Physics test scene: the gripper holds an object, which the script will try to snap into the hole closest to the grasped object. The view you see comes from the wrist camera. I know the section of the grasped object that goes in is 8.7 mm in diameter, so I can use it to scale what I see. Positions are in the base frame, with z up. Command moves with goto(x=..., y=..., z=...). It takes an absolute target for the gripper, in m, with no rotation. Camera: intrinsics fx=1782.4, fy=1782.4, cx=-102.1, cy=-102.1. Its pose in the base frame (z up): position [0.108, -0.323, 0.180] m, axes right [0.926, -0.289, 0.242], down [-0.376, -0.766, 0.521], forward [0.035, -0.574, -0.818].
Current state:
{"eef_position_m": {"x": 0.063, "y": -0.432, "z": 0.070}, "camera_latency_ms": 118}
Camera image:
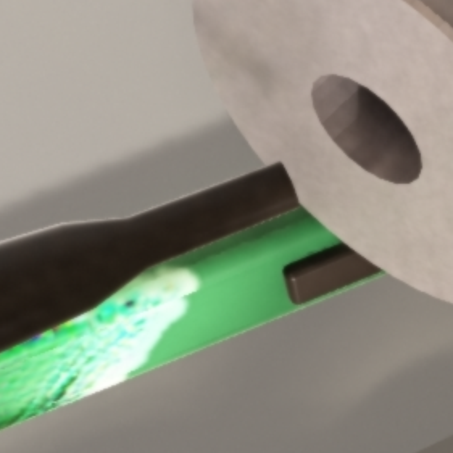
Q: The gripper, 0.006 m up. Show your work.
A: Now at {"x": 0.063, "y": -0.432, "z": 0.070}
Move by {"x": 0.000, "y": 0.000, "z": 0.006}
x: 0.063 + 0.000 = 0.063
y: -0.432 + 0.000 = -0.432
z: 0.070 + 0.006 = 0.076
Answer: goto(x=0.063, y=-0.432, z=0.076)
